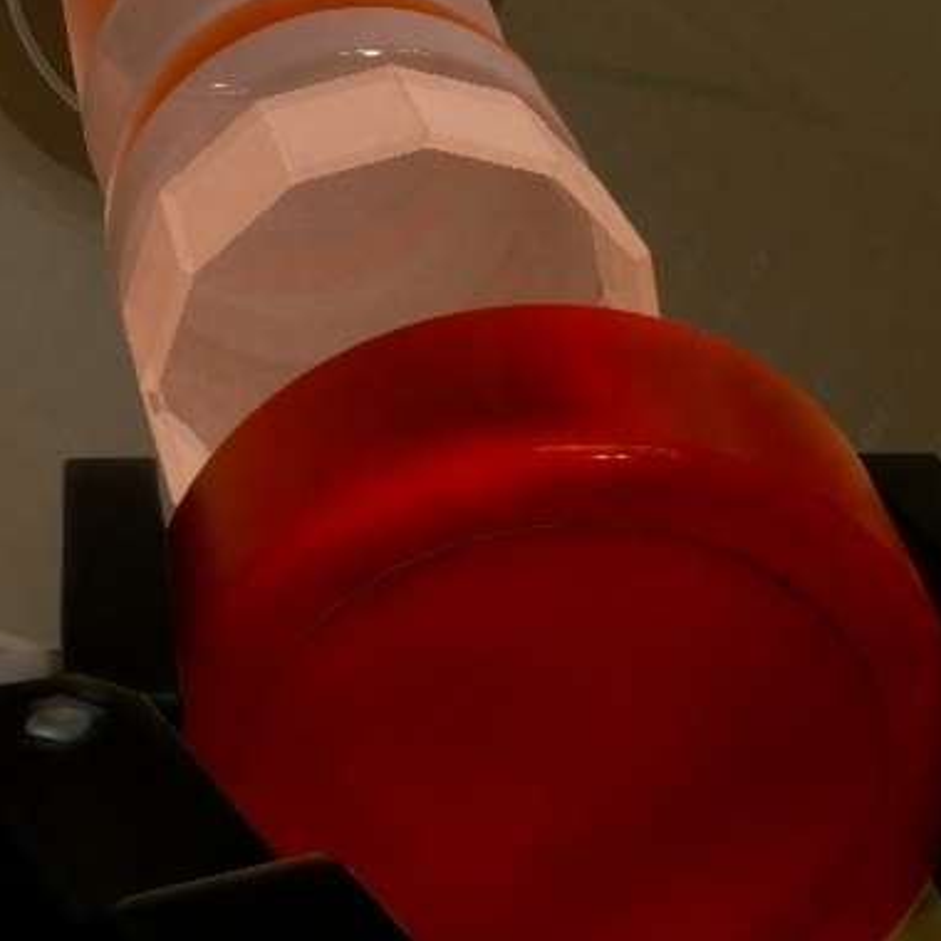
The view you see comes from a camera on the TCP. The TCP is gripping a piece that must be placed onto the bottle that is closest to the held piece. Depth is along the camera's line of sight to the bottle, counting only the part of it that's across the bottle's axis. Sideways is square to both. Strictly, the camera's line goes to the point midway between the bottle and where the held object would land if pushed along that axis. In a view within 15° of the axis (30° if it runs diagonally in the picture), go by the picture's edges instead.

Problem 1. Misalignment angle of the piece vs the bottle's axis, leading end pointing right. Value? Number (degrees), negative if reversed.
5
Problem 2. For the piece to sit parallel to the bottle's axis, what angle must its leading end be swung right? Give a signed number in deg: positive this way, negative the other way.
-5
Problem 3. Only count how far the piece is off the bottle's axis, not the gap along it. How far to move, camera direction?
2 mm away from the camera.
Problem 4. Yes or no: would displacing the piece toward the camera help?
No
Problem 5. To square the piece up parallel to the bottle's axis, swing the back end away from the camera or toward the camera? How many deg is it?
away, 3 degrees
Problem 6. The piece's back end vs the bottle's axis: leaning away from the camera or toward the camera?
toward
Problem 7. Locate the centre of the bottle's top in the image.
(407, 380)
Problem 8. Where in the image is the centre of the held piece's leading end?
(516, 629)
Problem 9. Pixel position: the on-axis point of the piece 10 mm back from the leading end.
(538, 714)
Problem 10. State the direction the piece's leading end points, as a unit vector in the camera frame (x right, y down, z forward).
[0.00, -0.44, 0.90]
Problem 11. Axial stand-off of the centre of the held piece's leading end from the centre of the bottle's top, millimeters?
41 mm
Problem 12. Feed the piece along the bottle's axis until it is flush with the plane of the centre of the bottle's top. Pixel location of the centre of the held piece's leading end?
(400, 359)
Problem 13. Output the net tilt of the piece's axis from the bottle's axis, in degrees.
6 degrees
